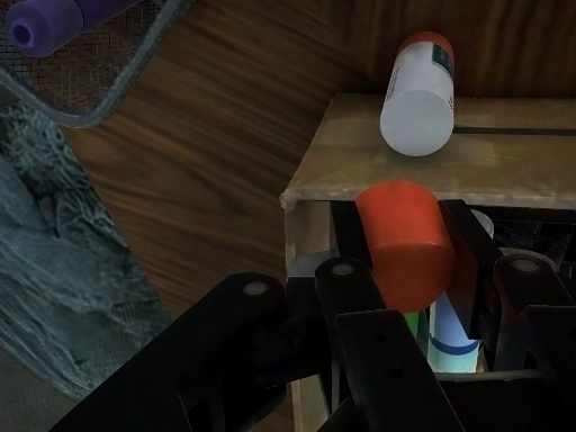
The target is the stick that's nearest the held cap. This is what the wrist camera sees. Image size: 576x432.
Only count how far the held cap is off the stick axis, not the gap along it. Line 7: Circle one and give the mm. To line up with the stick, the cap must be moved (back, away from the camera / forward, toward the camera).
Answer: Forward, toward the camera, 6 mm
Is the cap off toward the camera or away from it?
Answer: away
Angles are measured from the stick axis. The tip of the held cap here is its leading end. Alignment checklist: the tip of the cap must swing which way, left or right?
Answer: right
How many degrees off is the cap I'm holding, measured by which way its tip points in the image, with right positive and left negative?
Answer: -13°
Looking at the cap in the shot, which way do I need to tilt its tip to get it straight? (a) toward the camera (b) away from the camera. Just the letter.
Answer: b
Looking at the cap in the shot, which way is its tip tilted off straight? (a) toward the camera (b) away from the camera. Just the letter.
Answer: a
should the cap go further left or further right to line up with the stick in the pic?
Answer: further right
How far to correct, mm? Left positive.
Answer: -3 mm
